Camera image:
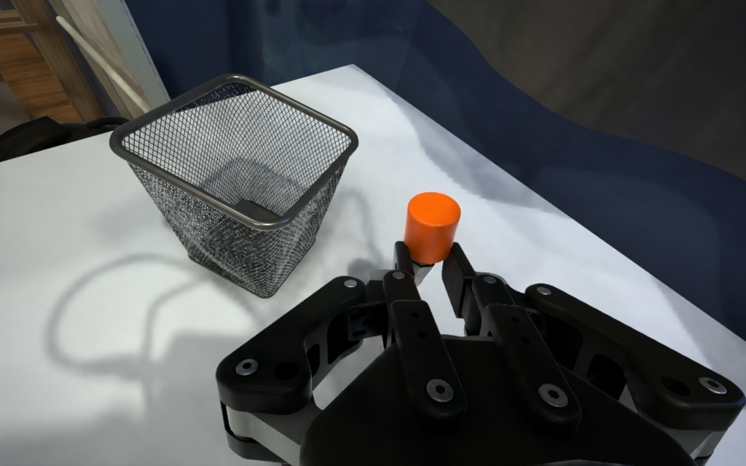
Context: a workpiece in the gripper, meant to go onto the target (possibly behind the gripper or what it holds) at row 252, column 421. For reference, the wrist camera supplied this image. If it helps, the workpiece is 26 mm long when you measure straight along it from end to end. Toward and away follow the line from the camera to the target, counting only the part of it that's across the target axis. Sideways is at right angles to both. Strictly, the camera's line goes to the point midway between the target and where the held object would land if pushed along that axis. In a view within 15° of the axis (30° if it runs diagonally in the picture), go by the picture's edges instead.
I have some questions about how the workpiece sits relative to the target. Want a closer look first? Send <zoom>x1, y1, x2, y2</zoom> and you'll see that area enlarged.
<zoom>380, 180, 490, 290</zoom>
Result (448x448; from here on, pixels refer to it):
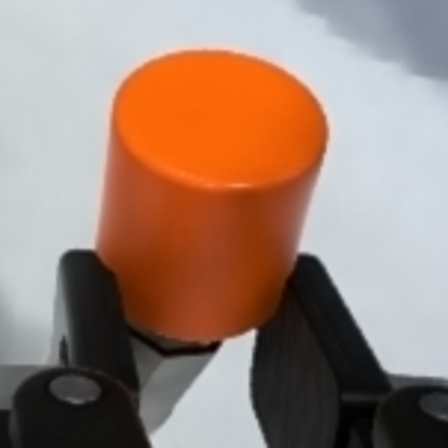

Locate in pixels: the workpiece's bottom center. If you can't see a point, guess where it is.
[189, 271]

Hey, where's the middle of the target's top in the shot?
[169, 296]

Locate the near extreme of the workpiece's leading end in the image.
[147, 334]

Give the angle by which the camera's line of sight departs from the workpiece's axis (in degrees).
43.6°

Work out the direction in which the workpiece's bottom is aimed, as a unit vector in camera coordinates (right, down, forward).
[-0.02, 0.71, 0.71]

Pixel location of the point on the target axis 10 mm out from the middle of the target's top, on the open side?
[198, 252]

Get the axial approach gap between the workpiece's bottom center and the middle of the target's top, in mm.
6.1 mm

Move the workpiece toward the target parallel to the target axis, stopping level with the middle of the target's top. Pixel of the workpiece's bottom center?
[171, 297]

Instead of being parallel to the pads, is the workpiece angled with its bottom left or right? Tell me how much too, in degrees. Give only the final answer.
right, 1.5°

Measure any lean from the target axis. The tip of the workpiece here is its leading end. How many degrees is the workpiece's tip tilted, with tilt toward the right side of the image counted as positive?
15.5°

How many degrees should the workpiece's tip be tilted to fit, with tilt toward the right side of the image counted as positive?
-15.5°
